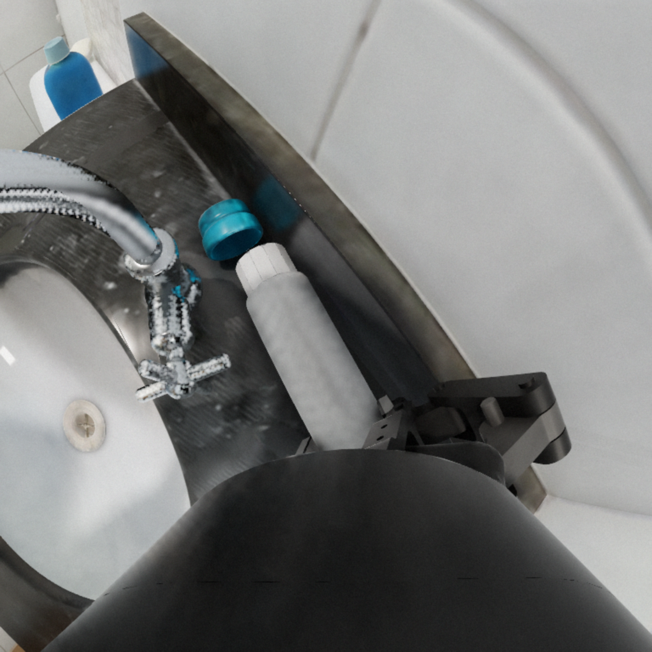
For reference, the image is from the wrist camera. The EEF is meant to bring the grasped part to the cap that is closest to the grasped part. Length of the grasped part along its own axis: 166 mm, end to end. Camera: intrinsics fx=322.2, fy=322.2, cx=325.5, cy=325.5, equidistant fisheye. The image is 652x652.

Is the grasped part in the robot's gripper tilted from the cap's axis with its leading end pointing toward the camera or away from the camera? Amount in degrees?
away, 12°
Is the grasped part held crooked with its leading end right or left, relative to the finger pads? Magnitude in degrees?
0°
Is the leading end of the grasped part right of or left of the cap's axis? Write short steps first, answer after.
Leading end at [260, 260], cap at [236, 244]
Gap along the axis ≈ 17.0 mm
Pushed straight in, it lands at [249, 238]
Its miss has a component of 14.4 px right
Scale that way ≈ 1.57 px/mm
Offset = 14.4 / 1.57 = 9.2 mm
Answer: right
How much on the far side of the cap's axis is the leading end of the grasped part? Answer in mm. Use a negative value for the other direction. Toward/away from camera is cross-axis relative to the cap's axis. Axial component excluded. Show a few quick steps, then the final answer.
Leading end at [260, 260], cap at [236, 244]
Gap along the axis ≈ 17.0 mm
Pushed straight in, it lands at [249, 238]
Its miss has a component of 0.1 px away from the camera
Scale that way ≈ 0.6 px/mm
Offset = 0.1 / 0.6 = 0.2 mm
Answer: 0.2
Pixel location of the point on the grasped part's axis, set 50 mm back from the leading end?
[295, 328]
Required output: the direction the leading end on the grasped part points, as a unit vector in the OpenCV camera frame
[-0.47, -0.85, 0.25]
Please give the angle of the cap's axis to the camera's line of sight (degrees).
67°
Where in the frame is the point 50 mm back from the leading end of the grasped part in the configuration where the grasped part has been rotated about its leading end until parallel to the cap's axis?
[297, 331]
